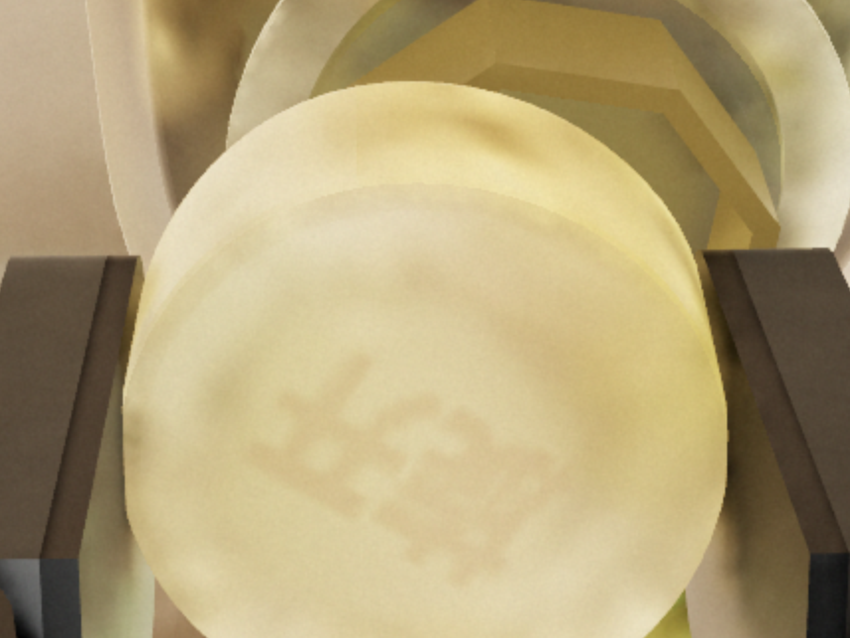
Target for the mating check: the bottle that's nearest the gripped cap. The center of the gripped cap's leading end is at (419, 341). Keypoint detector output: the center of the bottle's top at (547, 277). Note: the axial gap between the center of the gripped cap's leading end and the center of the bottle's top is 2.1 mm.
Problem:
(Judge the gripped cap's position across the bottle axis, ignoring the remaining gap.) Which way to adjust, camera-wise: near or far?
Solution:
Near.

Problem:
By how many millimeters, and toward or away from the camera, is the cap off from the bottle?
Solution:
1.9 mm away from the camera.

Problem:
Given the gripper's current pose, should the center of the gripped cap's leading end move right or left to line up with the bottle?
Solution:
Right

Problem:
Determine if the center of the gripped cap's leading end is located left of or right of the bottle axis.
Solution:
Left

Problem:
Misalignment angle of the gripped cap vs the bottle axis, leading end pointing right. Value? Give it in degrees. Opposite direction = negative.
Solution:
-2

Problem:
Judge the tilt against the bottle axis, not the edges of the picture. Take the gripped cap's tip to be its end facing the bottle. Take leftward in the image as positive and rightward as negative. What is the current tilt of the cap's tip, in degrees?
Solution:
2°

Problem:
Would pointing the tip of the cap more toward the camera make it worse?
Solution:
No

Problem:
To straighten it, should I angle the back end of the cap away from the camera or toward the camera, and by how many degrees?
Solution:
Away from the camera, 4 degrees
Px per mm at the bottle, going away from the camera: 17.1
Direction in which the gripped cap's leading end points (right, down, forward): [-0.01, -0.31, 0.95]
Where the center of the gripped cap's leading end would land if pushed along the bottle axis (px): (418, 323)
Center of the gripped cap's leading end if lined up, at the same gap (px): (549, 294)
